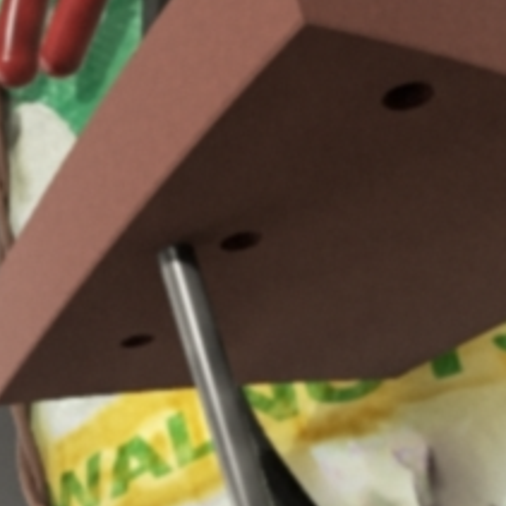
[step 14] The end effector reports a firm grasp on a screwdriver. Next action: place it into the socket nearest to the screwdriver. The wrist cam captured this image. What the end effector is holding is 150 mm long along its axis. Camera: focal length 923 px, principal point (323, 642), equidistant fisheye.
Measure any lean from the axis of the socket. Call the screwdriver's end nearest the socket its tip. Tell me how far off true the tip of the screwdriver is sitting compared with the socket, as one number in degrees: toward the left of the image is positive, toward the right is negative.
4°
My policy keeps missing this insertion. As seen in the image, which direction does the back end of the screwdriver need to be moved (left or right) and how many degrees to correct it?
Left, 4 degrees
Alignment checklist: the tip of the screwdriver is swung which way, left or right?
left
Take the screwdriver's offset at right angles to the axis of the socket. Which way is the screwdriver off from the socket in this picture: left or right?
left
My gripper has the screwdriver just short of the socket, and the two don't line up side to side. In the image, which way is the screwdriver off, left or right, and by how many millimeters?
Left, 9 mm
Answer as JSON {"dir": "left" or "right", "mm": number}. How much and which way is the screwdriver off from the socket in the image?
{"dir": "left", "mm": 9}
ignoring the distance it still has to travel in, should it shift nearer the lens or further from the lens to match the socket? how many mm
further from the lens, 3 mm
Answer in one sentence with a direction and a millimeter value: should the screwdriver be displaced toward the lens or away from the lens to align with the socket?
It should be displaced 3 mm away from the lens.
